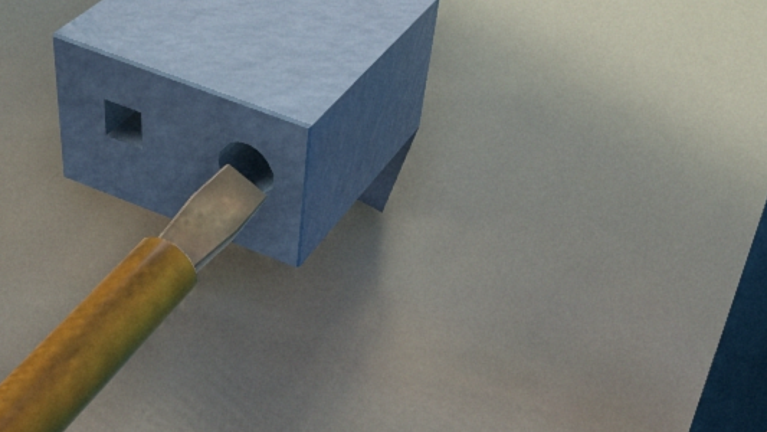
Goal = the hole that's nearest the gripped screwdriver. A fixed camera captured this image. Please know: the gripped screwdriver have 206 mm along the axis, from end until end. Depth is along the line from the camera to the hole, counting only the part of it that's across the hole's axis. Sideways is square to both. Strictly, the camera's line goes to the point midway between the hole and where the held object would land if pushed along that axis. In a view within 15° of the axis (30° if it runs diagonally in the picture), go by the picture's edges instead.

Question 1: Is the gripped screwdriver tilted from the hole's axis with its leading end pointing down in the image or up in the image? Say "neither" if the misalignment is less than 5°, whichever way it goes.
neither

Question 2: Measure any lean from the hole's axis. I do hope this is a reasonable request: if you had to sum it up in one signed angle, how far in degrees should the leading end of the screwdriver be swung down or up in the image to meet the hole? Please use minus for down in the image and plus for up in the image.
-3°

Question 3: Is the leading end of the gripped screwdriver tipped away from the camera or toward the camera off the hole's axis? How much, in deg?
toward, 9°

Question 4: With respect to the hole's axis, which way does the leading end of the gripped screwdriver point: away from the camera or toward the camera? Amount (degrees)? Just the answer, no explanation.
toward, 9°

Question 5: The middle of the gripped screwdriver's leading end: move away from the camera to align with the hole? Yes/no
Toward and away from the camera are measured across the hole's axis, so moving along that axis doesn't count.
yes

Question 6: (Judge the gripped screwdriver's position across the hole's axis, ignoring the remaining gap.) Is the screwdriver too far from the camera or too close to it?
Too close to the camera, by 3.6 mm.

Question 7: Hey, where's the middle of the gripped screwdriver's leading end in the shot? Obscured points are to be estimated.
(246, 181)

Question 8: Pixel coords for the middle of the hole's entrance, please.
(246, 170)

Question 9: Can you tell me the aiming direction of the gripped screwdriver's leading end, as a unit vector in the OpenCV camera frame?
[0.46, -0.68, 0.56]

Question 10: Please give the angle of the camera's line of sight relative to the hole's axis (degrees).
44°

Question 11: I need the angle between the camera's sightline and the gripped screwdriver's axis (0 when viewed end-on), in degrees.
53°

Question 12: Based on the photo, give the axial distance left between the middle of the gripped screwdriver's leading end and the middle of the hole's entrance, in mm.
4.9 mm

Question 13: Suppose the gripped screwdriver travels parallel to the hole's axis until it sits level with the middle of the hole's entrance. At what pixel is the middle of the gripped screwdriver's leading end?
(267, 160)

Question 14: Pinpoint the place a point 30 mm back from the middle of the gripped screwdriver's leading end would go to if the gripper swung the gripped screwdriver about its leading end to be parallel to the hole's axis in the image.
(96, 332)
